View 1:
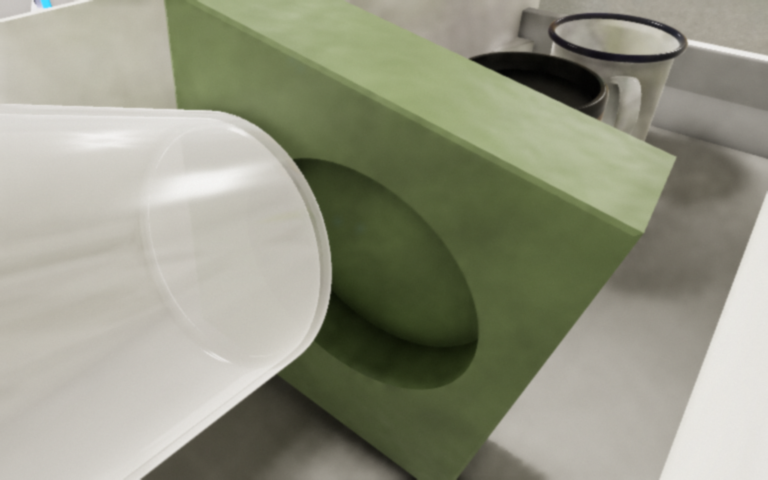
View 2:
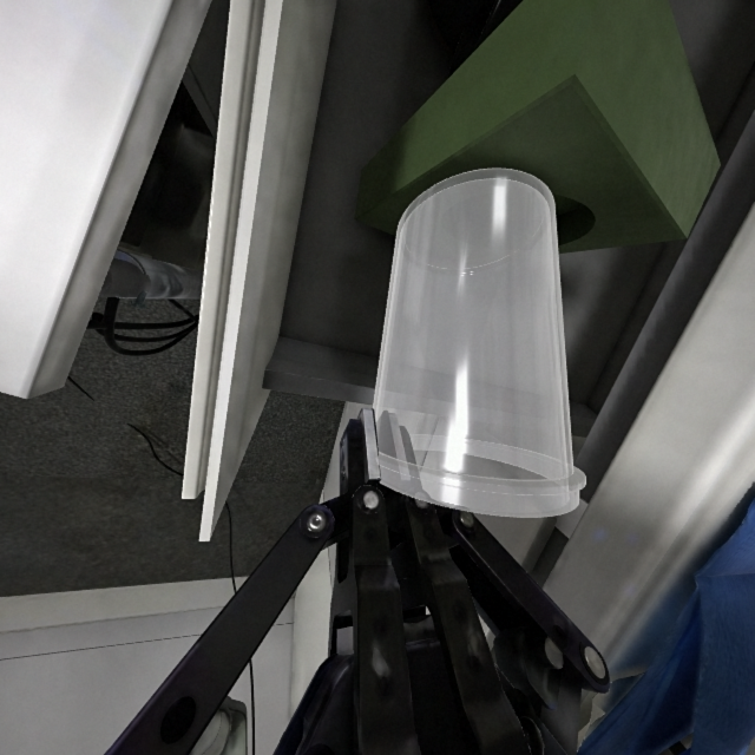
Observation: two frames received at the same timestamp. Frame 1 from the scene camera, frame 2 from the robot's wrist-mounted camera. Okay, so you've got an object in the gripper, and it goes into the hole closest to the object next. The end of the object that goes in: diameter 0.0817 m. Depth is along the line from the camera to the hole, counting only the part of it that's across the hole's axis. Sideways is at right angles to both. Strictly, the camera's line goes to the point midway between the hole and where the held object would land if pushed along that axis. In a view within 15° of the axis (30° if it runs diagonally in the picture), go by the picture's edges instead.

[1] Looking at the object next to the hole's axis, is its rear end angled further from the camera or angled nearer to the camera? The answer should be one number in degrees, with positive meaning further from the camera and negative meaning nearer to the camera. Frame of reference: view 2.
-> -16
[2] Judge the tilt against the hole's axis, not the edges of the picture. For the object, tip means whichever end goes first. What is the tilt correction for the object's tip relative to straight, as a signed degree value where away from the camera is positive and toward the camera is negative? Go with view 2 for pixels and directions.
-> -16°
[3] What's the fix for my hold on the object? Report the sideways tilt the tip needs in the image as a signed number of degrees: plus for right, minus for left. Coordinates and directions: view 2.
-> 12°
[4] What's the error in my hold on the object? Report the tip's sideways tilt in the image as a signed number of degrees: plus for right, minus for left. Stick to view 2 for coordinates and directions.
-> -12°
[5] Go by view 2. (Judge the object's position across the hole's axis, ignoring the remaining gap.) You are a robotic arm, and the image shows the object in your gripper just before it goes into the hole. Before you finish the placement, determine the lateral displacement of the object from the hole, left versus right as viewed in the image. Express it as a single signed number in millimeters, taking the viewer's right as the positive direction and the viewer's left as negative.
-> -22 mm
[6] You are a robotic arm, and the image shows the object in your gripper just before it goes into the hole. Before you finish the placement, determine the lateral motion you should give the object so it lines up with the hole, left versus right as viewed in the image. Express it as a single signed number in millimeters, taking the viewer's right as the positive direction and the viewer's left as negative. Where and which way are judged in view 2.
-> +22 mm
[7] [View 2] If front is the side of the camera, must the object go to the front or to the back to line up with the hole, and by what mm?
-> To the back, 29 mm.
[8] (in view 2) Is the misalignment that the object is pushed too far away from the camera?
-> No
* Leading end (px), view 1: (227, 245)
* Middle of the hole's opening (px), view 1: (350, 285)
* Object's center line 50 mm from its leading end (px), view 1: (58, 301)
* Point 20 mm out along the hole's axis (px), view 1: (308, 327)
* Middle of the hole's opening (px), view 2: (508, 227)
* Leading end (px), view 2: (467, 234)
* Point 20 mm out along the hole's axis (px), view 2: (499, 261)
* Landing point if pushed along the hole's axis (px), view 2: (474, 203)
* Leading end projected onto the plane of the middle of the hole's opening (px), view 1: (261, 220)
